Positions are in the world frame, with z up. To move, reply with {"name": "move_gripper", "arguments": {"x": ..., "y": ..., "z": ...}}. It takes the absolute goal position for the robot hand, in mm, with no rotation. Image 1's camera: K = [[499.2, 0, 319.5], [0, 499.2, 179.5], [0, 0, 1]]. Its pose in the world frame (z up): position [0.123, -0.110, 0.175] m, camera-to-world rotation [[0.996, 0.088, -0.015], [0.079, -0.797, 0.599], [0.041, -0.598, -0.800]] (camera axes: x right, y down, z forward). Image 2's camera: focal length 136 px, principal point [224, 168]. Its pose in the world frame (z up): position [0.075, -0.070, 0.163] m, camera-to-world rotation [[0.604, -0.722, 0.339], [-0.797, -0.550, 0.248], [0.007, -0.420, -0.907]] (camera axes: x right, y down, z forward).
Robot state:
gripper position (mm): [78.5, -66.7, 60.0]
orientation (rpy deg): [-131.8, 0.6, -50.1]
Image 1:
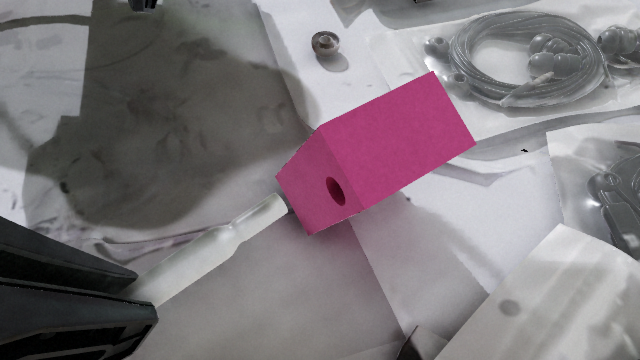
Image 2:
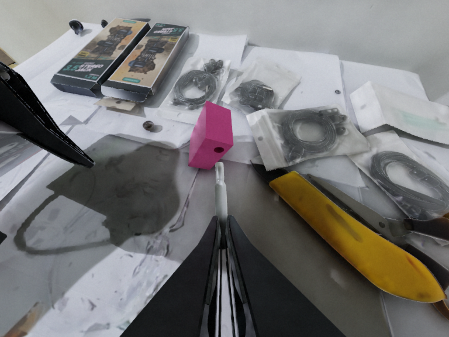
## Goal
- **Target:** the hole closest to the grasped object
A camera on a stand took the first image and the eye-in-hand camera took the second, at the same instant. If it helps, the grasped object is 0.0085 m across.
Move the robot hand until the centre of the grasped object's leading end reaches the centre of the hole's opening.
{"name": "move_gripper", "arguments": {"x": 92.1, "y": -55.2, "z": 50.6}}
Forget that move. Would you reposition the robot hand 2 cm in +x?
{"name": "move_gripper", "arguments": {"x": 98.5, "y": -66.7, "z": 60.0}}
